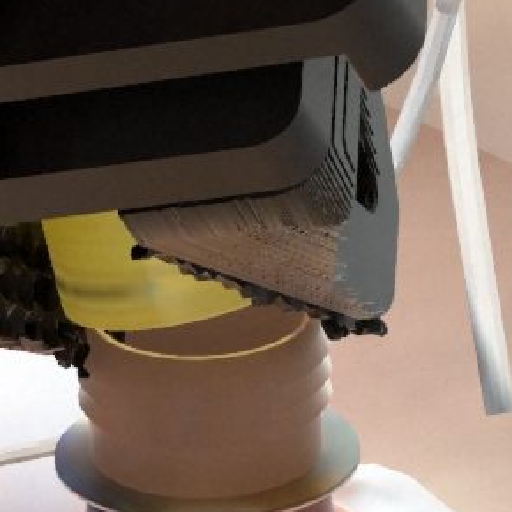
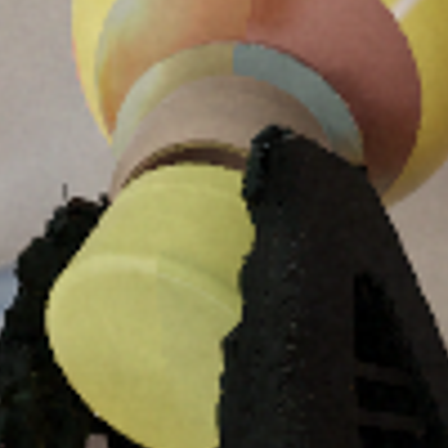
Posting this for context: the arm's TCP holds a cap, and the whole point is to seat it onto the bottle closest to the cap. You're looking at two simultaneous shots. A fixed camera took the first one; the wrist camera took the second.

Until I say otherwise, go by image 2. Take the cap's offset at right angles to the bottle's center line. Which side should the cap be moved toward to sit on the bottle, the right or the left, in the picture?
left
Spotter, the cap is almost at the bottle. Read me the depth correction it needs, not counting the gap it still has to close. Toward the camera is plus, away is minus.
+1 mm
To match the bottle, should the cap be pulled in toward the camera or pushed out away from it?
Pulled in
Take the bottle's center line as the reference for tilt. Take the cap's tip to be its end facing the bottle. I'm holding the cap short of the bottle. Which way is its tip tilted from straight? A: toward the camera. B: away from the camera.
A
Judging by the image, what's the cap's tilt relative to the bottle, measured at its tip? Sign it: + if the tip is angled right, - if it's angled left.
11°
